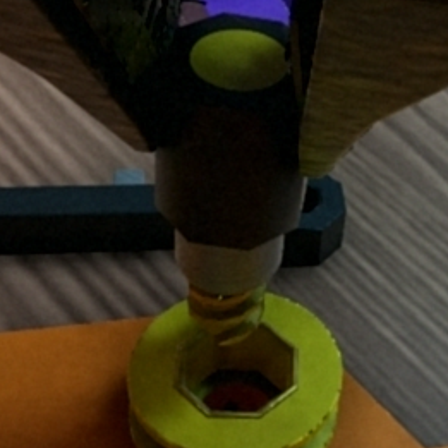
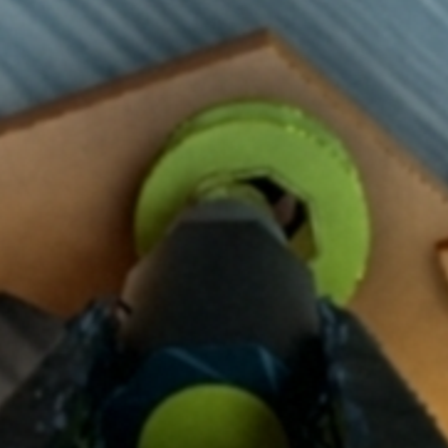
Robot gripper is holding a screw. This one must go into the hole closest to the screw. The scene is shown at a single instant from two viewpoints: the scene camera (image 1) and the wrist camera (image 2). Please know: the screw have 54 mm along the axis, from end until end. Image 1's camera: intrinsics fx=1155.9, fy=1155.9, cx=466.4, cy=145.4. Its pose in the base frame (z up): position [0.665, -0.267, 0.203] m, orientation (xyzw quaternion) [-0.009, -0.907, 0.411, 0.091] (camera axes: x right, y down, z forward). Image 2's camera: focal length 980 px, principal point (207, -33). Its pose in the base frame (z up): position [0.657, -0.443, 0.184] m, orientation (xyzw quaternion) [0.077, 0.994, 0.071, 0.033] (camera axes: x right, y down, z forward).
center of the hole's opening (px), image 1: (237, 366)
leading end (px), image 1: (225, 319)
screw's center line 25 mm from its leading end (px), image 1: (231, 211)
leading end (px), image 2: (227, 208)
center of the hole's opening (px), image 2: (251, 236)
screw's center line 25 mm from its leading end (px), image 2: (222, 295)
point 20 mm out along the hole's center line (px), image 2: (249, 303)
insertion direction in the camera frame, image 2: [0.06, -0.15, 0.99]
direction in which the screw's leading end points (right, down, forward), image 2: [0.04, -0.15, 0.99]
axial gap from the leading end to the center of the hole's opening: 4.1 mm
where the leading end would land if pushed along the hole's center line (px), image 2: (228, 197)
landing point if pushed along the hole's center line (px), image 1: (224, 335)
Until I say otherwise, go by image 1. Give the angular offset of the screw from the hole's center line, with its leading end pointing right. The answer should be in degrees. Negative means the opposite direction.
-1
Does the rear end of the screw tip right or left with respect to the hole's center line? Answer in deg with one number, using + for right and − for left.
1
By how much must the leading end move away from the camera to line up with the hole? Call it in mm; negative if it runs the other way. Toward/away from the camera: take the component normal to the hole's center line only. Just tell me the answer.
-6.2
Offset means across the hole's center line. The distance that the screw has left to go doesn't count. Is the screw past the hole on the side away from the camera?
Yes
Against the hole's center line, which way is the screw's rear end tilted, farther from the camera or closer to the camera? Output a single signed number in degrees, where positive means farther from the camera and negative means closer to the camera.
0
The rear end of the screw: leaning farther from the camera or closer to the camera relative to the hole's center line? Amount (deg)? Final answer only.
0°
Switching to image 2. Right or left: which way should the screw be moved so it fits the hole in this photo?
right
